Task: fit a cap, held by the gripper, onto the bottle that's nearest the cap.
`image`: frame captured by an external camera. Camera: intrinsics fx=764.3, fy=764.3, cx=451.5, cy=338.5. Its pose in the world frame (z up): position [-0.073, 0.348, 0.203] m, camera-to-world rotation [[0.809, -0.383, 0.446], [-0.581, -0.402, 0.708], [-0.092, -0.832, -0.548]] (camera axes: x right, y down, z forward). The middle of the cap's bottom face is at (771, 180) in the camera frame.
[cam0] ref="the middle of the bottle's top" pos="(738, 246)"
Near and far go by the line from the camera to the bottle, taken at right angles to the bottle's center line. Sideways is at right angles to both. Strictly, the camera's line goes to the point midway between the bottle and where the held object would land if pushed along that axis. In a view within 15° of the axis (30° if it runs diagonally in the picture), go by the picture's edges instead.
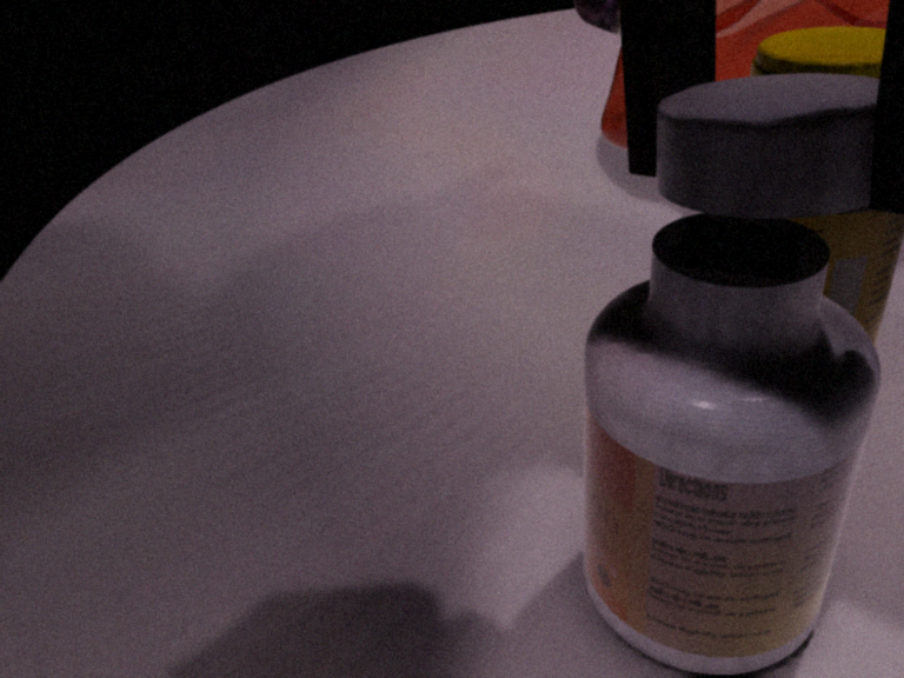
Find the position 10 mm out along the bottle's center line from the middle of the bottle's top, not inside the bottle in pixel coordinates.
(744, 195)
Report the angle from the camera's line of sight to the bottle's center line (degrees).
63.4°
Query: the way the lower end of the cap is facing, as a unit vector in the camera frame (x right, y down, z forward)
[0.12, 0.88, 0.46]
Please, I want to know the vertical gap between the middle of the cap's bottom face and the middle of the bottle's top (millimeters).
11.9 mm
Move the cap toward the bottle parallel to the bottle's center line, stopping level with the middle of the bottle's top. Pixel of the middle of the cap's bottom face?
(762, 240)
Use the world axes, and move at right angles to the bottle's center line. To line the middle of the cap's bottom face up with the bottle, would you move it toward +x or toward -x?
-x
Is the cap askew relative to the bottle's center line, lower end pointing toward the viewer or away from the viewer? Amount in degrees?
Toward, 4.4°
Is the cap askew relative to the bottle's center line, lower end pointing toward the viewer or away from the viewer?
Toward
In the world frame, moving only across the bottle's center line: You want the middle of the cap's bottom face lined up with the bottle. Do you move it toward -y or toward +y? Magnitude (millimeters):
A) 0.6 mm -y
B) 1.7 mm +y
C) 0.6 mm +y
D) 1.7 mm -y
B
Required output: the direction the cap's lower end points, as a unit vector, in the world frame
[-0.03, -0.09, -1.00]
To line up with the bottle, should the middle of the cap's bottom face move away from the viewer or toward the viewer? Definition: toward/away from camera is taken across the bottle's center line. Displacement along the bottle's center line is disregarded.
Toward
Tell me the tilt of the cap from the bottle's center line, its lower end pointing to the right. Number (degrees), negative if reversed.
+3.6
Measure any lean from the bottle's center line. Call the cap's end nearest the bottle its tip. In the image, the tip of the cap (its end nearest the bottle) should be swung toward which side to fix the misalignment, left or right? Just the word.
left
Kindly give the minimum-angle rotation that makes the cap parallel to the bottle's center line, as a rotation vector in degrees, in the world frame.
[5, -2, 0]
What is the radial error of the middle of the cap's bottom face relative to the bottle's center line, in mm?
5.0 mm
